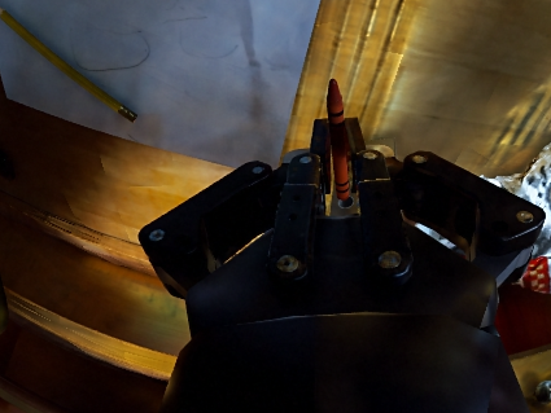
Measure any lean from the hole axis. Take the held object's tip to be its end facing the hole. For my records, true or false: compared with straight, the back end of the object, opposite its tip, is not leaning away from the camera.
True
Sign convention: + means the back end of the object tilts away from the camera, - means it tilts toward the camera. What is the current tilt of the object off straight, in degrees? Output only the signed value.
-3
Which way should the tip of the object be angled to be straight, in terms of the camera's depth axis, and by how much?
Toward the camera, 3°
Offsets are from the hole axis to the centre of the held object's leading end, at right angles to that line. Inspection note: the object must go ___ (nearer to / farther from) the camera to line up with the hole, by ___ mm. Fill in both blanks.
Farther from, 1.7 mm
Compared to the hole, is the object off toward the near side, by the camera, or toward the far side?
Toward the near side, 1.7 mm.
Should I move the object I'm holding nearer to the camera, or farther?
I should move it farther.
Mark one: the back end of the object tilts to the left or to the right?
right
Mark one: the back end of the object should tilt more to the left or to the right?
left
